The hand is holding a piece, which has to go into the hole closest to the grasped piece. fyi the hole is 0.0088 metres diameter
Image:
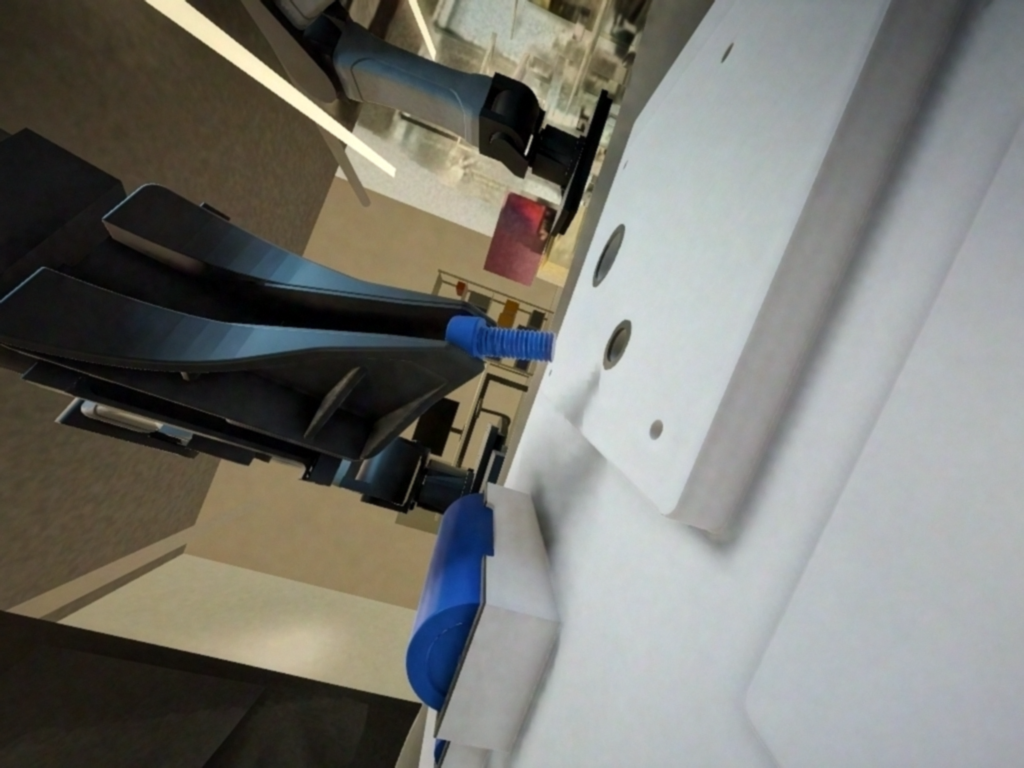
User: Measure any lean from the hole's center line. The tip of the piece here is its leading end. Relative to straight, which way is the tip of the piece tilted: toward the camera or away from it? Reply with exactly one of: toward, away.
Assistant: toward

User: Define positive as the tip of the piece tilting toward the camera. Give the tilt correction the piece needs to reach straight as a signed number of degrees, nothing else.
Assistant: -18

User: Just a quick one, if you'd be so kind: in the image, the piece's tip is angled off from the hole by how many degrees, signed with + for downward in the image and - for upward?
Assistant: -15°

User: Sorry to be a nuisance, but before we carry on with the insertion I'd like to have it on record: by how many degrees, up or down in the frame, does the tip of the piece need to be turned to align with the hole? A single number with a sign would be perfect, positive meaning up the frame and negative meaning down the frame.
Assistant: -15°

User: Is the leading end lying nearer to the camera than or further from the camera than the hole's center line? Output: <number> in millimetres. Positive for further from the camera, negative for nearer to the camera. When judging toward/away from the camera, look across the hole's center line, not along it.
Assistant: +6.7

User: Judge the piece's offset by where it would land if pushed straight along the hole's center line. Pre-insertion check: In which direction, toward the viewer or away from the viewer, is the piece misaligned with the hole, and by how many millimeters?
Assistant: Away from the viewer, 6.7 mm
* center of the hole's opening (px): (616, 344)
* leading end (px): (553, 347)
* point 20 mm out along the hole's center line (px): (540, 317)
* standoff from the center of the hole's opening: 13.0 mm
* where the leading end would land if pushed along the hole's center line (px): (598, 363)
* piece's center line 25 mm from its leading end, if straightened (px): (463, 315)
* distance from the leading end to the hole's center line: 8.9 mm
